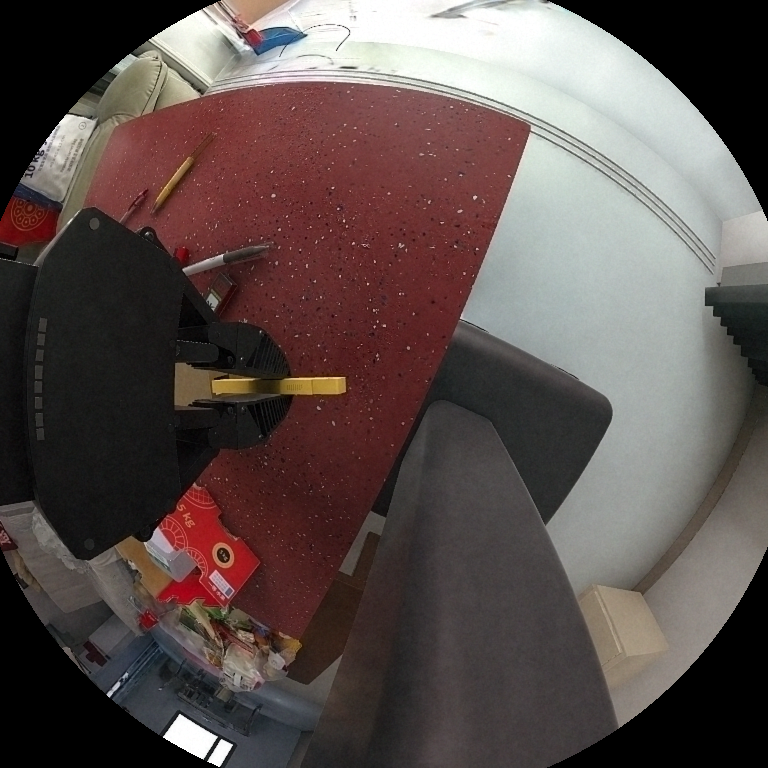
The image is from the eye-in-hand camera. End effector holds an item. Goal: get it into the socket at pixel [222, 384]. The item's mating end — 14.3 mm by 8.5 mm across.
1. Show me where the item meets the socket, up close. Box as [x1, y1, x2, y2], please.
[180, 330, 290, 440]
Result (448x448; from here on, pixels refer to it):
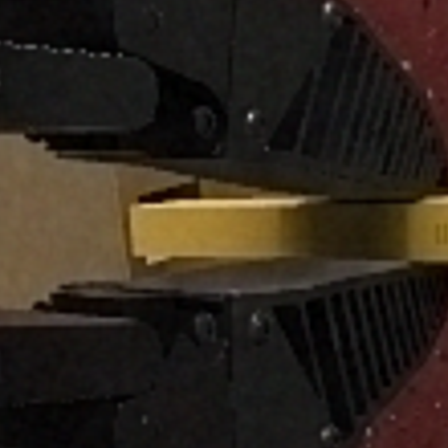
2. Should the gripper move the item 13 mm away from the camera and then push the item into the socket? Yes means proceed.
No. Swing the item's rear end 6° away from the camera, pivoting on its leading end. Roll it 5° counterclockwise, as seen from its rear end. Then make that move, and slide it straight in.
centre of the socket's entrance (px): (173, 220)
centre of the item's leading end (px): (157, 227)
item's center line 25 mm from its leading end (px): (250, 227)
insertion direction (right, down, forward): [-0.98, 0.02, 0.18]
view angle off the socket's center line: 47°
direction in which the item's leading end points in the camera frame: [-0.96, 0.00, 0.28]
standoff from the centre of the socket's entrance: 8 mm
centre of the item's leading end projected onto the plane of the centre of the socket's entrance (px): (129, 227)
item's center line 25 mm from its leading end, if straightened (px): (259, 224)
